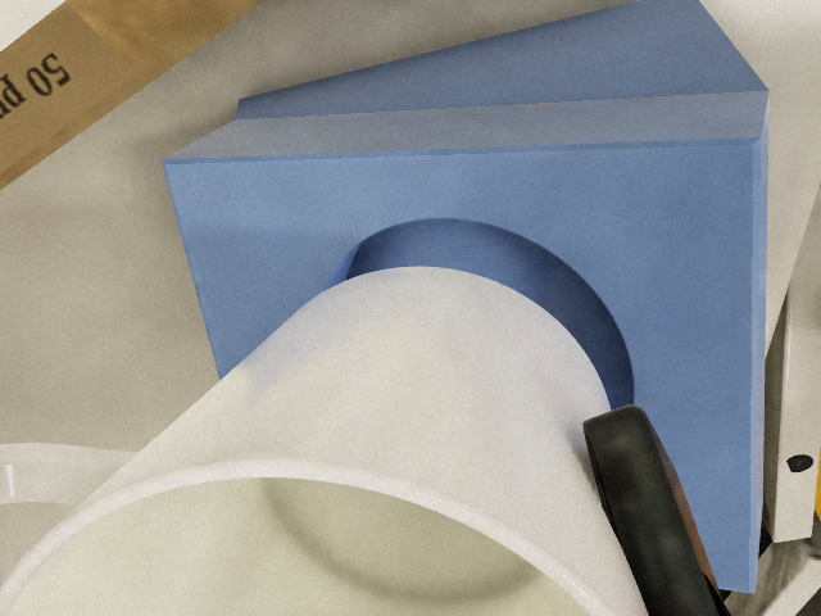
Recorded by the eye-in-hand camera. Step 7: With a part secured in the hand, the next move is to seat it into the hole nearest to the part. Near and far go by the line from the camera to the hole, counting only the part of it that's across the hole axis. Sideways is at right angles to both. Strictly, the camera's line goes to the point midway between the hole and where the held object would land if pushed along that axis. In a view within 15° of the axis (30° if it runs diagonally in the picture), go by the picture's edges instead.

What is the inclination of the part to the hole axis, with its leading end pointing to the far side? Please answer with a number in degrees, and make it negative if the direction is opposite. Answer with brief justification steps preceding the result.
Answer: If it were straight, the part would be seen about 41° from end-on
It's seen about 27° from end-on
Its back end leans 41 - 27 = 14° to the near side, so its leading end points to the far side
=> 14

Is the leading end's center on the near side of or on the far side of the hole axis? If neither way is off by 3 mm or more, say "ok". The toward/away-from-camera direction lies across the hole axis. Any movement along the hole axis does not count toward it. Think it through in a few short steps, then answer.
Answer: Leading end at (426, 442), hole at (463, 374)
Gap along the axis ≈ 28.7 mm
Pushed straight in, it lands at (475, 363)
Its miss has a component of 16.5 px to the near side
Scale that way ≈ 3.97 px/mm
Offset = 16.5 / 3.97 = 4.2 mm
=> near side

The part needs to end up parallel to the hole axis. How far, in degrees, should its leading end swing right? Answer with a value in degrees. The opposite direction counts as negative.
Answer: 6

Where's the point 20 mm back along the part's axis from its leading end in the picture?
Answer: (408, 497)

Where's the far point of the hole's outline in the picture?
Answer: (398, 479)

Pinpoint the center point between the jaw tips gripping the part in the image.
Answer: (351, 490)

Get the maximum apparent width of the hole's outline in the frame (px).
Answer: 339 px

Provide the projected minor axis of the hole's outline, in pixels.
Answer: 272 px

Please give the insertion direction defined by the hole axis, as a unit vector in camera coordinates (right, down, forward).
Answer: [0.36, -0.44, 0.82]

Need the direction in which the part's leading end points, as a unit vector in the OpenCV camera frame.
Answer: [0.16, -0.30, 0.94]
